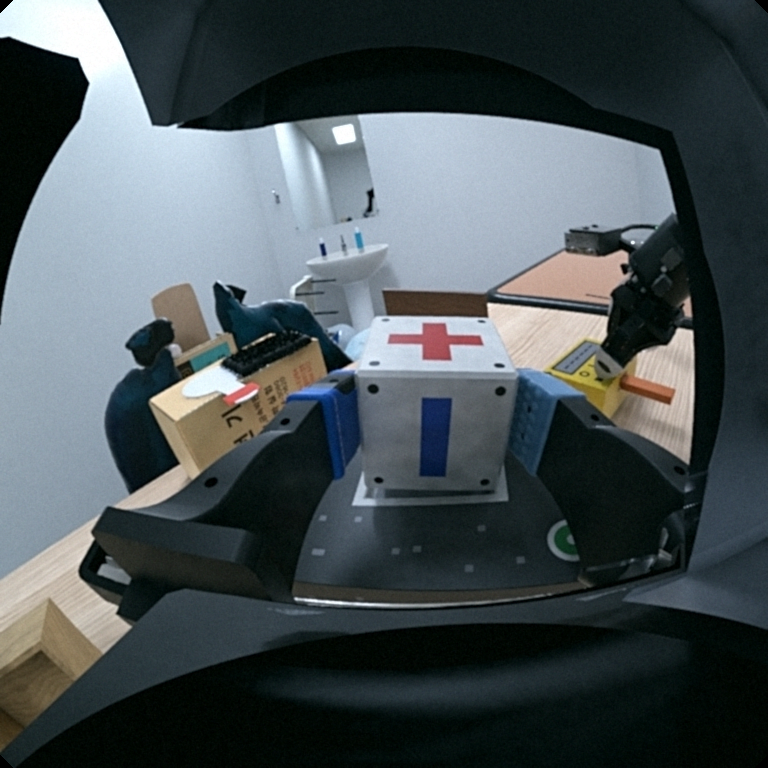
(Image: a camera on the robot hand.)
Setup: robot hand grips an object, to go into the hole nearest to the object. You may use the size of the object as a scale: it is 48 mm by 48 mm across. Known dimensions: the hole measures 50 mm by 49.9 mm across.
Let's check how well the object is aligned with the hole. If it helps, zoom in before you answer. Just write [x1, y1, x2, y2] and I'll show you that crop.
[320, 310, 570, 560]
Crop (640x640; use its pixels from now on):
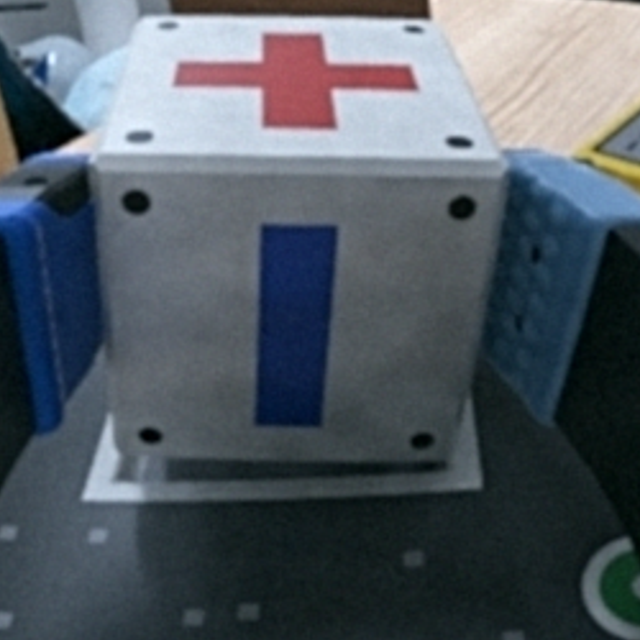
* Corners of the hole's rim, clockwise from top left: (167, 292), (430, 273), (451, 469), (113, 481)
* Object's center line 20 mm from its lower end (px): (289, 252)
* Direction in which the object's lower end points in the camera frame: [0.03, 0.86, 0.50]
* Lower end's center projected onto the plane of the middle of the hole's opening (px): (288, 385)
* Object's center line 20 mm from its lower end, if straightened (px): (268, 251)
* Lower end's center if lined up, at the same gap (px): (285, 341)
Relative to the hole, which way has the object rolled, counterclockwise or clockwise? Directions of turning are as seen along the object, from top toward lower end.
Counterclockwise
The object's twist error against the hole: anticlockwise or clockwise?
The twist error is anticlockwise.
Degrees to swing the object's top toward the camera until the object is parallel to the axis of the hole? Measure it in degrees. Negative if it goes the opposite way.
-2
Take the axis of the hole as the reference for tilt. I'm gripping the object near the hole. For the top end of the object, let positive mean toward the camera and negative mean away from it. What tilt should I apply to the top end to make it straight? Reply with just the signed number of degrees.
-2
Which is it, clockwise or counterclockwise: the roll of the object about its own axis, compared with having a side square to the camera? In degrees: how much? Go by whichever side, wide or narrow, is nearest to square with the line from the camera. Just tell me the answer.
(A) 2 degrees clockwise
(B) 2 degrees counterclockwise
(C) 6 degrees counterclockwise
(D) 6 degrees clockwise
B
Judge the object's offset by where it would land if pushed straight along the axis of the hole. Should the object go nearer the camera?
No
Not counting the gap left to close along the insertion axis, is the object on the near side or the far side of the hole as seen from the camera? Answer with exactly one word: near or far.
near
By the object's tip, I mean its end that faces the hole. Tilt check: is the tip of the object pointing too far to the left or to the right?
left
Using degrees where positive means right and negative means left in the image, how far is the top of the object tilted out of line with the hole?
9°
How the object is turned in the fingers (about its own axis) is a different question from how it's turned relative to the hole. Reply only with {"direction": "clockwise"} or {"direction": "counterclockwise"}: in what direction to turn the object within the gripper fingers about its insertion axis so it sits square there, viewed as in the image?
{"direction": "counterclockwise"}
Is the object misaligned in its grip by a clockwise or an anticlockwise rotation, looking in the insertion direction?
Clockwise
